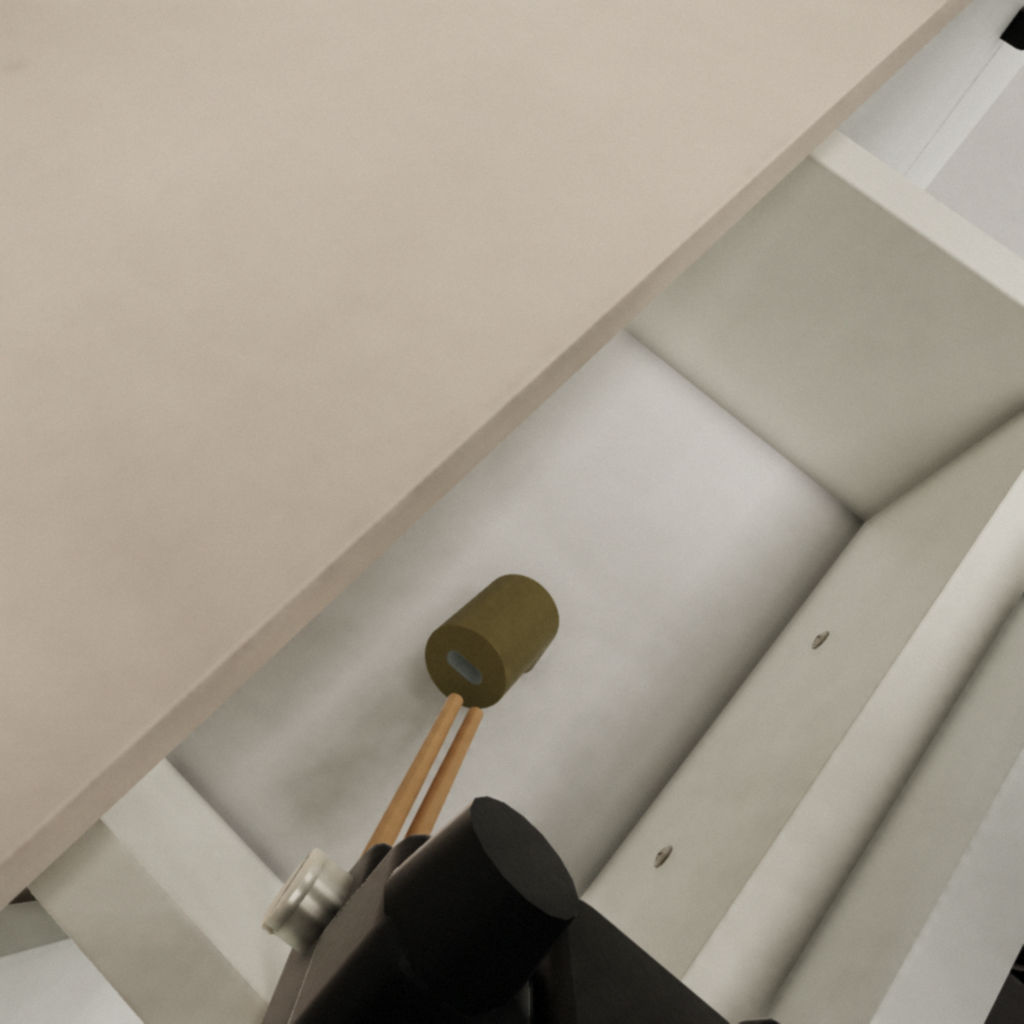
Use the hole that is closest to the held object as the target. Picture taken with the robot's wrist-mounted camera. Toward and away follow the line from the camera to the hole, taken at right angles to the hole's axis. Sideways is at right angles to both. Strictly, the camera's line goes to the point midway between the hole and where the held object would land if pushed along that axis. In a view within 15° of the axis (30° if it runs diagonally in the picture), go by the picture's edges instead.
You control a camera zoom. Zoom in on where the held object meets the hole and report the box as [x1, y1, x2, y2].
[350, 580, 560, 790]
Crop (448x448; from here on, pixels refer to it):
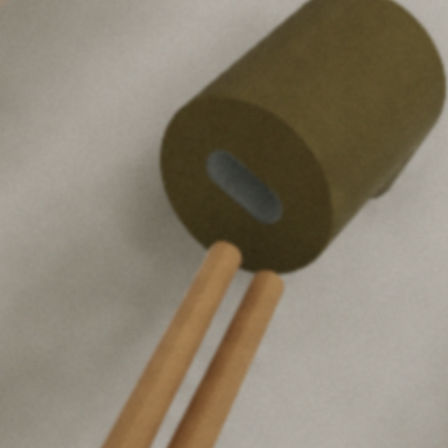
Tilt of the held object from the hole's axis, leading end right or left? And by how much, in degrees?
11.7° left
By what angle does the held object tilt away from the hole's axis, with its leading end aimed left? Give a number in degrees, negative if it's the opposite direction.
+11.7
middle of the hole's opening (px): [244, 187]
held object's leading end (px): [249, 265]
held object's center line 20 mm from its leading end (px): [201, 361]
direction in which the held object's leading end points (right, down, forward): [0.27, -0.43, 0.86]
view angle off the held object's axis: 43.6°
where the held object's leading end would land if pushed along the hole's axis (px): [302, 208]
